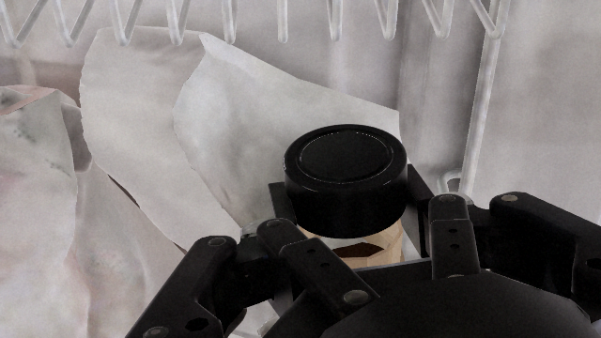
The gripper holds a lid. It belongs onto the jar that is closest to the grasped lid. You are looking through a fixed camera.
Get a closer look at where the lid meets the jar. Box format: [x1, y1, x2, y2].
[270, 80, 500, 310]
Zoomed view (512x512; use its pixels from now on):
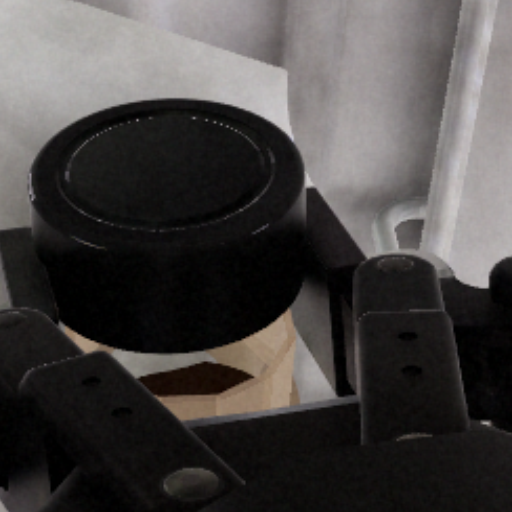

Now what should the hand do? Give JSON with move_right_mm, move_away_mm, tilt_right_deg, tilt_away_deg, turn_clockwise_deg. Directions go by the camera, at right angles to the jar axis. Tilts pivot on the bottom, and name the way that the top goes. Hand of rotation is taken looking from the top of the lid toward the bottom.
{"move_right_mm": 1.9, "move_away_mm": -6.8, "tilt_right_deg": 4, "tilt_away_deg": -3, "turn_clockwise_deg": 0}
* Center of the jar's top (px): (179, 320)
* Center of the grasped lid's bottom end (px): (170, 268)
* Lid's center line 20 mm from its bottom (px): (164, 168)
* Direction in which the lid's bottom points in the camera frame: [0.08, 0.82, 0.56]
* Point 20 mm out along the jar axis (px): (184, 224)
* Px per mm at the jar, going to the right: 6.1
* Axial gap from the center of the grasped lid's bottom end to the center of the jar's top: 5.2 mm
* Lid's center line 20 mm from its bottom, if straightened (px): (174, 171)
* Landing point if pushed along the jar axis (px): (169, 292)
